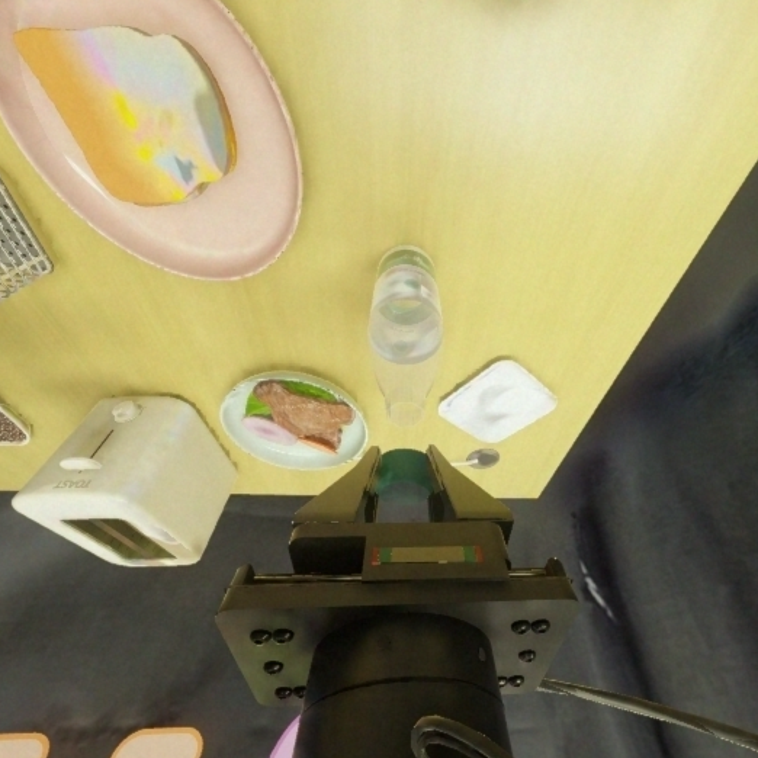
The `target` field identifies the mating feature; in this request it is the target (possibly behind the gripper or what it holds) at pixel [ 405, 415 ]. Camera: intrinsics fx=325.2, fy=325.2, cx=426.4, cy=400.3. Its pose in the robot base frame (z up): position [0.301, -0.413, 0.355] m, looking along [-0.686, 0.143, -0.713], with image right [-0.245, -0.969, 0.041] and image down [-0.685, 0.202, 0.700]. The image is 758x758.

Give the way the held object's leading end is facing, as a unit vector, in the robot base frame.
[0.06, -0.03, -1.00]
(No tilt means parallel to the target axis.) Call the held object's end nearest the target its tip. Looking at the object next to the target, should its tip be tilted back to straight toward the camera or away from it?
Its tip should be tilted back away from the camera.
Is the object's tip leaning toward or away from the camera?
It's leaning toward the camera.
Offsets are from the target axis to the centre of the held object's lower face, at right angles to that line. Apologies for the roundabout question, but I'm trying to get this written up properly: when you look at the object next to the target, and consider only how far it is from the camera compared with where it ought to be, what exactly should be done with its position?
Move it closer to the camera
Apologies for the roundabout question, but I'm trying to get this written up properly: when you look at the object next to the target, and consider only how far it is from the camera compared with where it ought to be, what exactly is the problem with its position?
It's too far from the camera
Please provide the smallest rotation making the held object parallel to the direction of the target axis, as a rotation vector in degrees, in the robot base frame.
[2, 4, 0]
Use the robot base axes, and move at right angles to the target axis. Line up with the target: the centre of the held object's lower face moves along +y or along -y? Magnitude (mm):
-y, 2 mm
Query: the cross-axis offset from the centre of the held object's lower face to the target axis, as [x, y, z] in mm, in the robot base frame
[5.1, -1.8, 0.0]
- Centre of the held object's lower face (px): [404, 463]
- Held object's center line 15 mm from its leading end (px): [404, 488]
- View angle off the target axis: 47°
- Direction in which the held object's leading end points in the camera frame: [-0.02, -0.75, 0.66]
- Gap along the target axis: 32 mm
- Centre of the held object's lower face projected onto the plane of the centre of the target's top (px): [405, 421]
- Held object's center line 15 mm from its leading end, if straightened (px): [404, 487]
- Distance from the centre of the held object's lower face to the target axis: 5 mm
